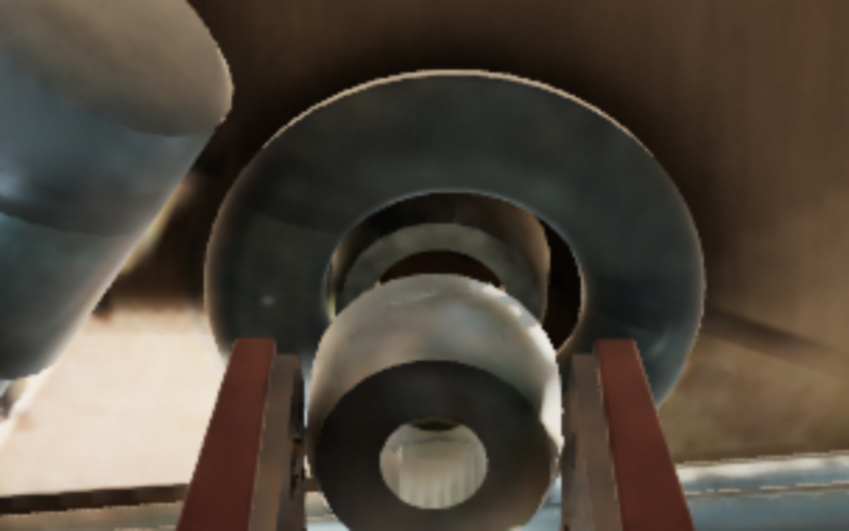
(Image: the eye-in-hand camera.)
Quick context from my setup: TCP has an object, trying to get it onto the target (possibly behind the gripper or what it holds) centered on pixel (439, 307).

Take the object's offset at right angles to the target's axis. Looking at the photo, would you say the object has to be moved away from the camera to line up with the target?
Yes
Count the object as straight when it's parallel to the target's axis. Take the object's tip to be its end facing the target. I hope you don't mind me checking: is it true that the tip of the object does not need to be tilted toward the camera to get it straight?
No
